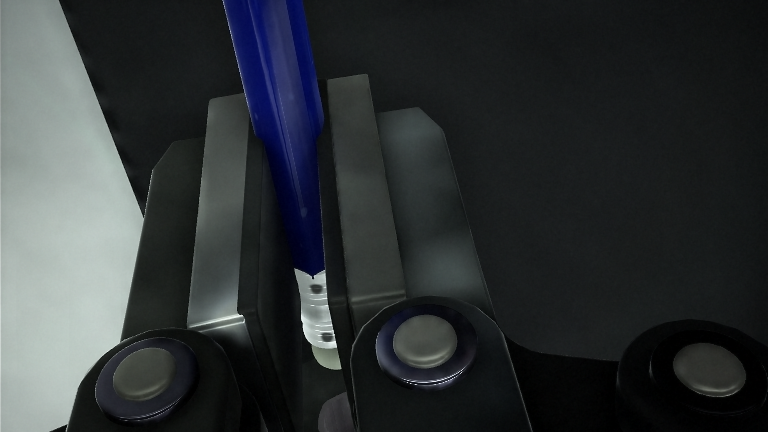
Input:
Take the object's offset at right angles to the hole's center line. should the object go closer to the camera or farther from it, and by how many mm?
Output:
closer to the camera, 3 mm

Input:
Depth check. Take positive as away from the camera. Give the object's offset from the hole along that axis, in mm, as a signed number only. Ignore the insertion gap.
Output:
+3

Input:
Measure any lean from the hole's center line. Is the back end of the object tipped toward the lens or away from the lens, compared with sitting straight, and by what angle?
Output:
Toward the lens, 5°

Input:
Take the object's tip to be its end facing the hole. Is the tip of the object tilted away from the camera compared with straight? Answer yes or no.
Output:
yes

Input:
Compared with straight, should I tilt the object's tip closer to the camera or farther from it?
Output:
Closer to the camera.
